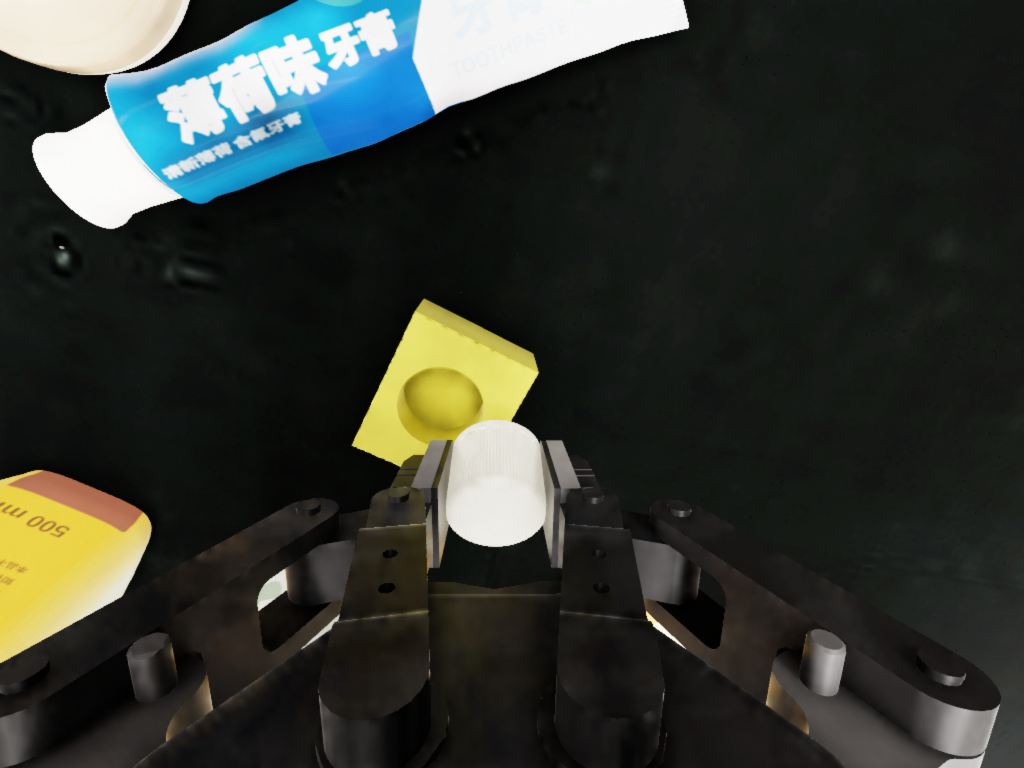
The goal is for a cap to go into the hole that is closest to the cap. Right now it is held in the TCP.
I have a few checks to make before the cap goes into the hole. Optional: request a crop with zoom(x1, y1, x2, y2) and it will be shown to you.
zoom(350, 250, 690, 590)
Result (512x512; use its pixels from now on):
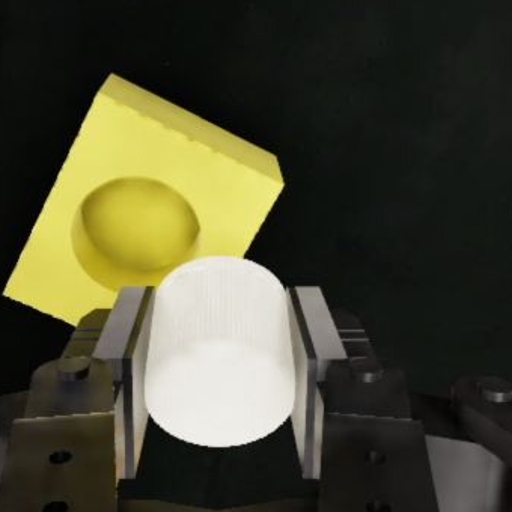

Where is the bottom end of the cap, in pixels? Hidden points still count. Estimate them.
[220, 308]

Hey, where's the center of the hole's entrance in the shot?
[136, 237]

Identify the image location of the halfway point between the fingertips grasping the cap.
[220, 341]

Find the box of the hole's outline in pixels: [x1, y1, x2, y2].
[71, 176, 201, 295]

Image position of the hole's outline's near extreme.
[141, 176]

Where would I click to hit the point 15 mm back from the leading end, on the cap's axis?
[220, 359]

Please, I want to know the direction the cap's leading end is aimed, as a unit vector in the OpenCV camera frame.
[-0.02, -0.55, 0.84]

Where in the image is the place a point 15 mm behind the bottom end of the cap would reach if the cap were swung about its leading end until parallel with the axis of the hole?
[221, 345]

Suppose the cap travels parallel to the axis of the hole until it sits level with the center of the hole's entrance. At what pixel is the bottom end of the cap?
[219, 264]

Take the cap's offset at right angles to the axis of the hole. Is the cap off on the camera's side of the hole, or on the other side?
the other side

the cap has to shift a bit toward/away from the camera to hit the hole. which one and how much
toward, 4.9 mm

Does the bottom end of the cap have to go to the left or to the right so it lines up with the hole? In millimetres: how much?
20.7 mm left

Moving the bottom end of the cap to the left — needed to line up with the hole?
Yes

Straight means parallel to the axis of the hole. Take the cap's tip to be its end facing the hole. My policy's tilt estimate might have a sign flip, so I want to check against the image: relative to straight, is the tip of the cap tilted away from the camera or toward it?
The tip is tilted toward the camera.

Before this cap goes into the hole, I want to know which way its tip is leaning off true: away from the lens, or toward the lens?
Toward the lens
